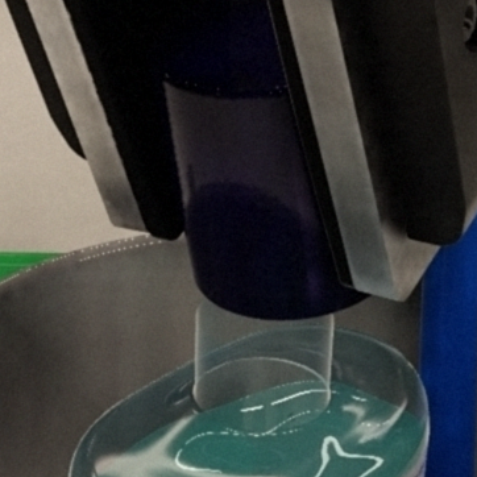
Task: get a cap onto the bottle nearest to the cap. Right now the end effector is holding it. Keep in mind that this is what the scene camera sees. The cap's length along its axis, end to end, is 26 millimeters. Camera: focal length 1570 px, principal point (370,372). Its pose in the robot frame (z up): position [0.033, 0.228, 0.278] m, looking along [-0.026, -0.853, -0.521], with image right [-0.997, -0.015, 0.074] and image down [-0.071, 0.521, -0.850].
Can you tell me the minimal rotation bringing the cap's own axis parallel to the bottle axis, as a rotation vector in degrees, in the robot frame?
[8, -9, 0]
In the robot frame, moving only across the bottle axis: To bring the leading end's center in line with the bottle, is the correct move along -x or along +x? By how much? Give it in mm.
+x, 3.4 mm
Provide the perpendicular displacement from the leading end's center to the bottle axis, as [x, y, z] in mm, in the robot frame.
[3.4, -0.5, 0.0]
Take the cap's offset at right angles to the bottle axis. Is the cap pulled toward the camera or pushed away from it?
pulled
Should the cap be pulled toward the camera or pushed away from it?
pushed
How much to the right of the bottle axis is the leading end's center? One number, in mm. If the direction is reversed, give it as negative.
3.4
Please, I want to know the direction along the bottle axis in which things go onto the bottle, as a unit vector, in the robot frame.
[0.00, 0.00, -1.00]
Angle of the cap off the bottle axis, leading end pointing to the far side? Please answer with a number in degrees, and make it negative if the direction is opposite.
7
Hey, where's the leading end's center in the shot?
(297,259)
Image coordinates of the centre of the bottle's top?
(260,391)
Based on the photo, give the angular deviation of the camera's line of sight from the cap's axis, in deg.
56°
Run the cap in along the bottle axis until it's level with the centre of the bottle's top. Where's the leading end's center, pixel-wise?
(289,396)
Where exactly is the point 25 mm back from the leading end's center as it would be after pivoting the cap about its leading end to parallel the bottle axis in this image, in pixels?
(310,33)
